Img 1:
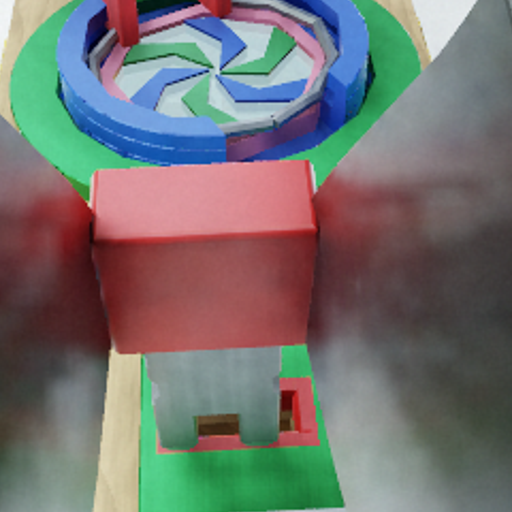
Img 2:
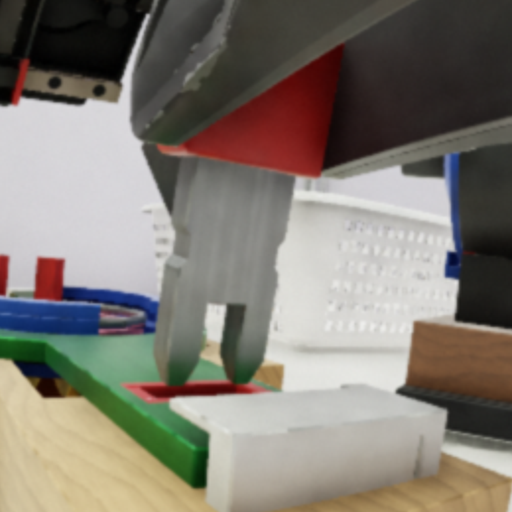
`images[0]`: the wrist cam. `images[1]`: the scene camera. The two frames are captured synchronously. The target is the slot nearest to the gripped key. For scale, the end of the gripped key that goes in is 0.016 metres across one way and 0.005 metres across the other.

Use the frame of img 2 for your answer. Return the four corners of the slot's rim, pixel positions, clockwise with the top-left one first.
[141, 387], [237, 383], [258, 392], [158, 397]
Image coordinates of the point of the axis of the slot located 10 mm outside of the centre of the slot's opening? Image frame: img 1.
[233, 372]
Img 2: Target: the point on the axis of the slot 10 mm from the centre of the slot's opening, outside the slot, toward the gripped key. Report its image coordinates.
[205, 326]
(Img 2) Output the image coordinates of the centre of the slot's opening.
[200, 390]
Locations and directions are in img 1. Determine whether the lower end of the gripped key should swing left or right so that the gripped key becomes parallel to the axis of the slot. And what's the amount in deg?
0°
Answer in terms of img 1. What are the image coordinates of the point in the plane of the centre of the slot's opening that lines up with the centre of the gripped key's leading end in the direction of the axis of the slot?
[219, 450]
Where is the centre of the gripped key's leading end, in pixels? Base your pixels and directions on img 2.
[205, 383]
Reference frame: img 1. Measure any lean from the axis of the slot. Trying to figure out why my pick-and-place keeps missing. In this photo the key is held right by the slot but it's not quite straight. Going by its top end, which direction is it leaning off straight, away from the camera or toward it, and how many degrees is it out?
Toward the camera, 7°
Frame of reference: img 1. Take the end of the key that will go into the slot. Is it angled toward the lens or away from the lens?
Away from the lens
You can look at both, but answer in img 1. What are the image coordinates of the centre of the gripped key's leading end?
[219, 440]
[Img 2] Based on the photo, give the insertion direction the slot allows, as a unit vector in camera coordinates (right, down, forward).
[-0.10, 0.99, 0.11]
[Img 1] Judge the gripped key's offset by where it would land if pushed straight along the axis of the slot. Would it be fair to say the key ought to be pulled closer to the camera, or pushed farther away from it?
pushed
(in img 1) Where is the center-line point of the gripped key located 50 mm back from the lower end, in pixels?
[204, 210]
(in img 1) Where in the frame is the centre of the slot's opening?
[235, 414]
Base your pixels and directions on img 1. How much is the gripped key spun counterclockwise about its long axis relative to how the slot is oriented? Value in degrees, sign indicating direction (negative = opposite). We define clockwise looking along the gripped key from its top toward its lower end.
0
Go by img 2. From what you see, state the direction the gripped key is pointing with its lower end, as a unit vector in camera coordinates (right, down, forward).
[-0.17, 0.96, 0.21]
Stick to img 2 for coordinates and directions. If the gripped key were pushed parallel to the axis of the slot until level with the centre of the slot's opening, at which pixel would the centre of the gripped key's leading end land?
[204, 400]
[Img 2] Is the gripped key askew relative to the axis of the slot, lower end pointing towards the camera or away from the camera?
away
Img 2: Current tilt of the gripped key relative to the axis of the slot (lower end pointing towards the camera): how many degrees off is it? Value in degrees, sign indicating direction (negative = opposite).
-6
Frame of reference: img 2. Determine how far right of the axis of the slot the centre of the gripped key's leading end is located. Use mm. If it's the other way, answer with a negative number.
0.7
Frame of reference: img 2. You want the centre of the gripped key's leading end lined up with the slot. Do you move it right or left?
left
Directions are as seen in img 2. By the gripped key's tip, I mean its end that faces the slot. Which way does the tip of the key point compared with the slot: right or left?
Left
